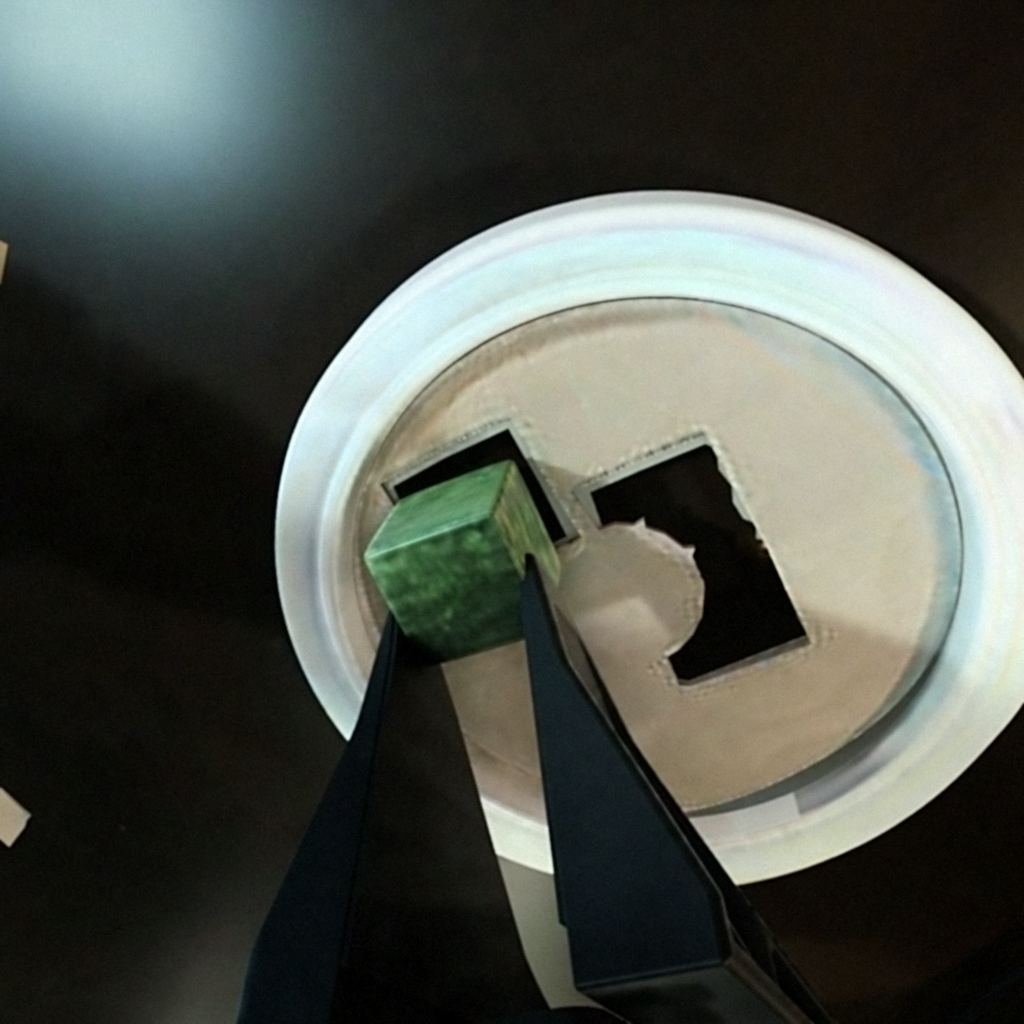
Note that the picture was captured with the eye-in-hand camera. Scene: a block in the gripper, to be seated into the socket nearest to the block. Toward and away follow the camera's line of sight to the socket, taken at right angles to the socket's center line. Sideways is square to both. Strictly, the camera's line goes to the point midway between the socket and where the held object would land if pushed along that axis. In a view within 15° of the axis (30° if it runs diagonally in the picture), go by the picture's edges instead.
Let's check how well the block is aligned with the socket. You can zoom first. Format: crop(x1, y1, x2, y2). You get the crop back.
crop(280, 280, 700, 700)
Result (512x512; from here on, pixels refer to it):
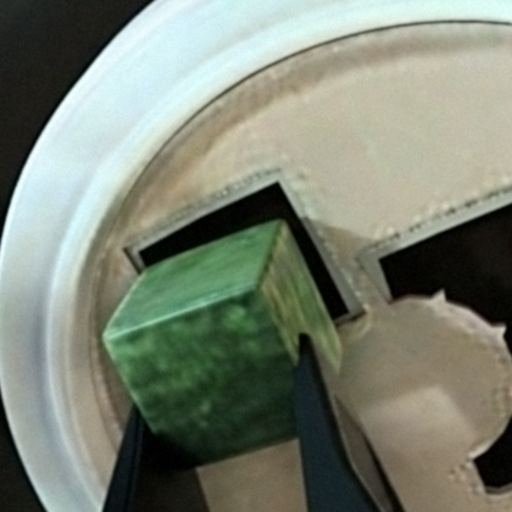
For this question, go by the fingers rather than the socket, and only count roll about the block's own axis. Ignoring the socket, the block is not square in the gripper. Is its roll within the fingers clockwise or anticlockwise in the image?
Clockwise
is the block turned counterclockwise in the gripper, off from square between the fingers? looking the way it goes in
no
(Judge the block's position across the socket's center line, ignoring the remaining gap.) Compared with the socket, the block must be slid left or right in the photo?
Left
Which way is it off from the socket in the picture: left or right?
Right
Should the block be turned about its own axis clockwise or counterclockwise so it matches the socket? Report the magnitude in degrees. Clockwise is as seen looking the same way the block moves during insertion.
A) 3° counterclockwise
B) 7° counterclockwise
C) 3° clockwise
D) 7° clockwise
B
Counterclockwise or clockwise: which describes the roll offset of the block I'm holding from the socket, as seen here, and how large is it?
Clockwise, 7°.
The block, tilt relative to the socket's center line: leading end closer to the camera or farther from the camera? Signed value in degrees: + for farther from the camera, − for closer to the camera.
0
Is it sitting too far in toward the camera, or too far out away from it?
Too far out away from it
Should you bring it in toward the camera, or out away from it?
In toward the camera
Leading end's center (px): [245, 306]
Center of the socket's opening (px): [241, 281]
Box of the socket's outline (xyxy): [117, 163, 367, 386]
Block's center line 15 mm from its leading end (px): [230, 343]
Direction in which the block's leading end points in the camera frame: [0.13, -0.41, 0.90]
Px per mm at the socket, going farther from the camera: 4.6
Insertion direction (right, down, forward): [0.14, -0.41, 0.90]
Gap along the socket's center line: 3.4 mm
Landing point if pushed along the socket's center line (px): [248, 298]
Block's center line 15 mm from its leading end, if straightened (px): [230, 342]
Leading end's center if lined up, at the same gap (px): [238, 289]
